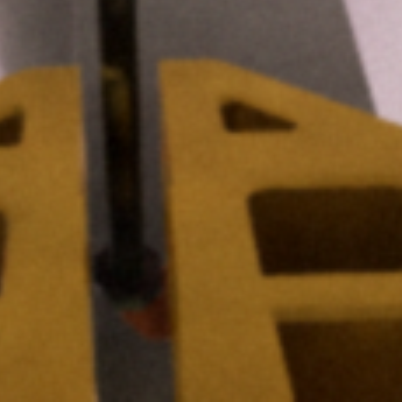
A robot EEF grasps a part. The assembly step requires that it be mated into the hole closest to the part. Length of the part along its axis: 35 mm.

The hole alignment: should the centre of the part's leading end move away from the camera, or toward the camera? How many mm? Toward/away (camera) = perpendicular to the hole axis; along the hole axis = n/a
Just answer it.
Away, 2 mm

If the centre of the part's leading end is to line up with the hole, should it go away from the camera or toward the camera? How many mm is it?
Away, 2 mm
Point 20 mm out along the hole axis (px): x=152, y=138
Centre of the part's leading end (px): x=127, y=281
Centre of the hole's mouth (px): x=161, y=301

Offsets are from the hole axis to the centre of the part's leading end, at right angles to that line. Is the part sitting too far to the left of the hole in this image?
Yes

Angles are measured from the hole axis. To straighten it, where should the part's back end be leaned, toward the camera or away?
It should be leaned toward the camera.

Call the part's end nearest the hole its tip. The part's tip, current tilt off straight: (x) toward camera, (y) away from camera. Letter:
x
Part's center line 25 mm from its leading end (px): x=118, y=40
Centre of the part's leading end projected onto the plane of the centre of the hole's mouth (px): x=131, y=323
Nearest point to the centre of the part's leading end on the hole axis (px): x=159, y=259

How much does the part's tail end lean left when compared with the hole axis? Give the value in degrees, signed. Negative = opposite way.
-1
